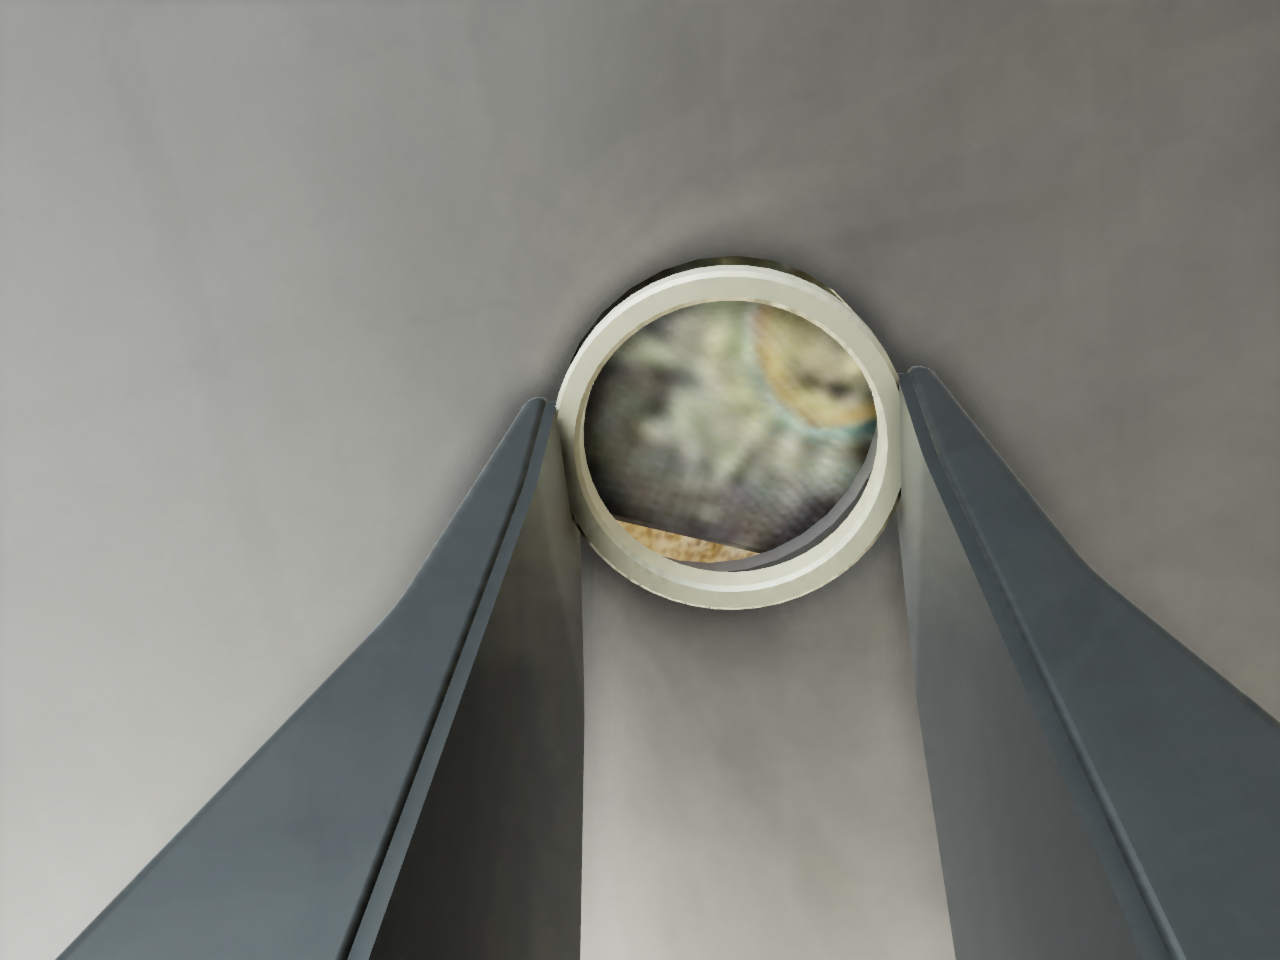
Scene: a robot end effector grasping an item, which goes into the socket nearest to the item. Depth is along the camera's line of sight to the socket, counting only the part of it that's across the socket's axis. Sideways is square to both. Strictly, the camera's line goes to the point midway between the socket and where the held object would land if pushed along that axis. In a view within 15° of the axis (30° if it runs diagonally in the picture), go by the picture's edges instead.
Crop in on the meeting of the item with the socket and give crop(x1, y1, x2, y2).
crop(440, 140, 970, 670)
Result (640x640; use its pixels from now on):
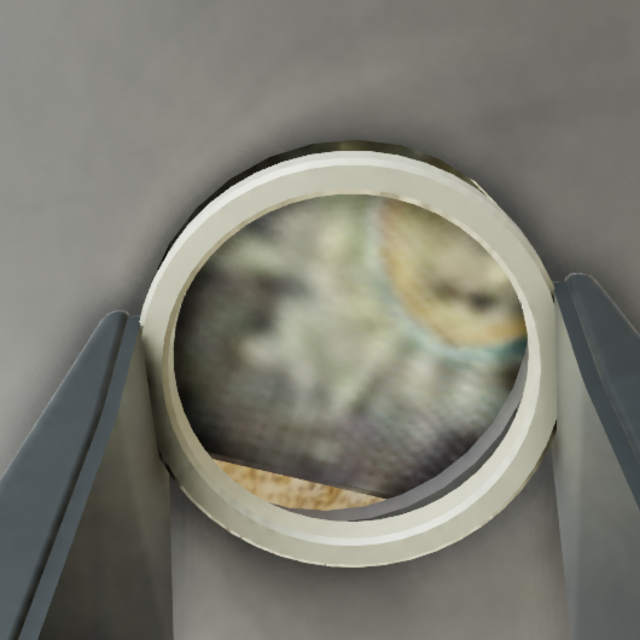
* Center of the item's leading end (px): (348, 361)
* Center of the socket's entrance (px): (342, 342)
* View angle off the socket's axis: 22.0°
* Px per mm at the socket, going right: 13.3
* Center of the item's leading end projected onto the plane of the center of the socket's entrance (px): (337, 341)
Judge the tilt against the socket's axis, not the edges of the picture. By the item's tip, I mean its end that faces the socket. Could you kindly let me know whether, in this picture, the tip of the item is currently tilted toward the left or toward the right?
The tip is tilted toward the right.
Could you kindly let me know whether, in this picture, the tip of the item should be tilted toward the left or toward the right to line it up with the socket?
The tip should be tilted toward the left.
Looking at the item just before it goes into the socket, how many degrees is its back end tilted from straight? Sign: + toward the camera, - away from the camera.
+6.4°
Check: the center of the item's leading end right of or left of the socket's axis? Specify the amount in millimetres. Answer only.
Left, 0.3 mm
